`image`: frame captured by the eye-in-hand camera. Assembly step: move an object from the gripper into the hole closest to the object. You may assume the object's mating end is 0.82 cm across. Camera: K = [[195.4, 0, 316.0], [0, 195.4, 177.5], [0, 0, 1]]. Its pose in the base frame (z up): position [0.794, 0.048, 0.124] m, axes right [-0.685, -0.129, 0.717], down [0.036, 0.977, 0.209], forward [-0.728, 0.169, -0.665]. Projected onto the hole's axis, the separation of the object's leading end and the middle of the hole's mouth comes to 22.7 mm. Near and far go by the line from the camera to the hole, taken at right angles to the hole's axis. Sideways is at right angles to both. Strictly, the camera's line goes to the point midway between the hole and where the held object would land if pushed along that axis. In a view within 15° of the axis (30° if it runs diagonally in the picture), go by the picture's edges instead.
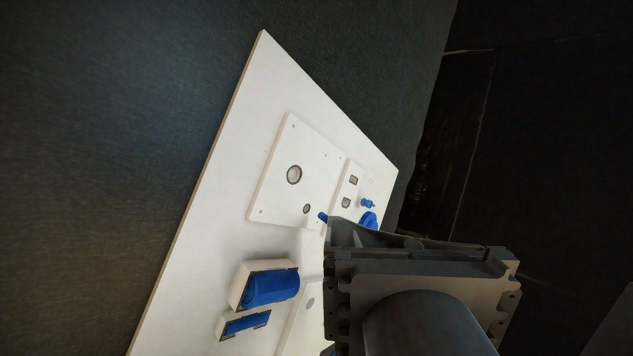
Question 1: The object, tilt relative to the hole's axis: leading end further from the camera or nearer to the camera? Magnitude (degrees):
Can't tell exactly from this view: probably between 6° nearer and 31° further. I'd look again from closer, or from another side.
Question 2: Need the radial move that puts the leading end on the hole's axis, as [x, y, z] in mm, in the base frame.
[0.1, 0.0, 0.0]
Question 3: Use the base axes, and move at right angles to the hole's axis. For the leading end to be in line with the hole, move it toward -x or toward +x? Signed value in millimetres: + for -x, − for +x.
0
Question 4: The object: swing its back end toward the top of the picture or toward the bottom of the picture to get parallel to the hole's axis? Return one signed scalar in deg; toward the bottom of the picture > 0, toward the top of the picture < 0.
-8
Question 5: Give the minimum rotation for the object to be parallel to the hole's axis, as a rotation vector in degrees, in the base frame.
[3, -12, 0]
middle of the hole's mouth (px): x=306, y=208
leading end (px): x=320, y=215
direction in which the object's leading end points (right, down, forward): [-0.56, -0.27, 0.79]
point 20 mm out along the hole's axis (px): x=318, y=214
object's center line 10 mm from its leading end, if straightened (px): x=327, y=218
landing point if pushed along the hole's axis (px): x=306, y=208
